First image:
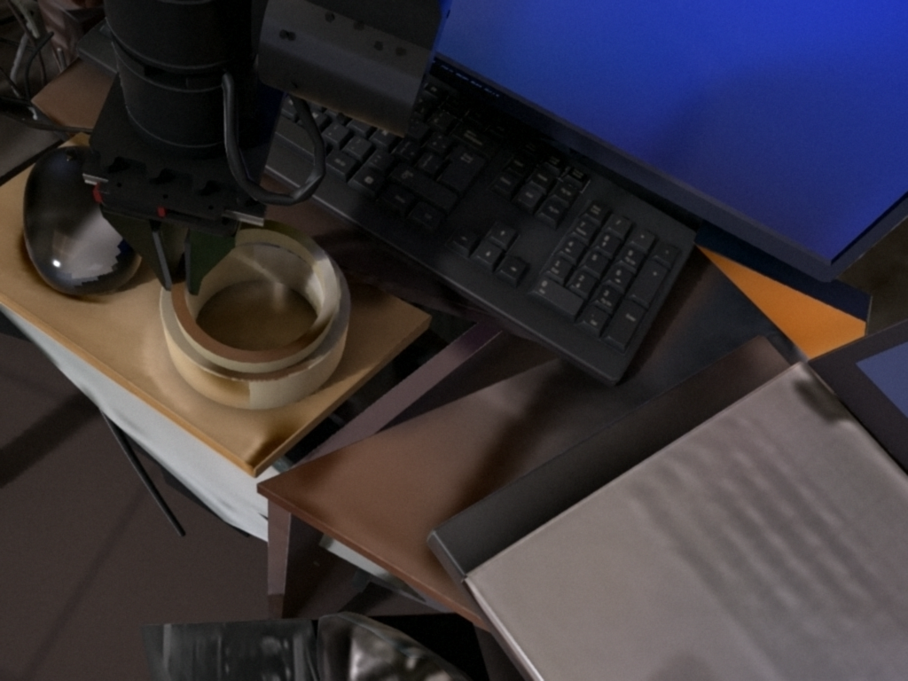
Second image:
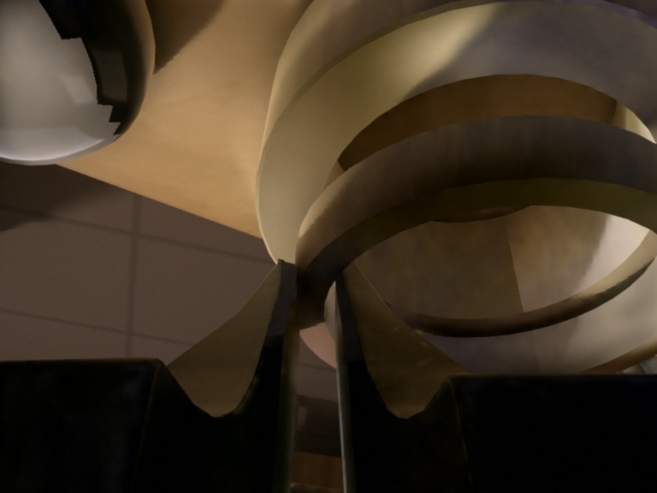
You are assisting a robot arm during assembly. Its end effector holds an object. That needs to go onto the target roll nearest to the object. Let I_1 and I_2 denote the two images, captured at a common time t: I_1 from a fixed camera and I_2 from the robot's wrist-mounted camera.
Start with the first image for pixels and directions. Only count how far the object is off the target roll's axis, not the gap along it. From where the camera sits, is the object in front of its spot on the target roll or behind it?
in front
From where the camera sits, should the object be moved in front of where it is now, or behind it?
behind
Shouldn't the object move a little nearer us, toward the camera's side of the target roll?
No
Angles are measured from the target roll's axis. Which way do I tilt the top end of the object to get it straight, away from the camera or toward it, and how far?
Away from the camera, 7 degrees
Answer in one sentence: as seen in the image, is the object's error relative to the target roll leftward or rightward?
Its error is leftward.
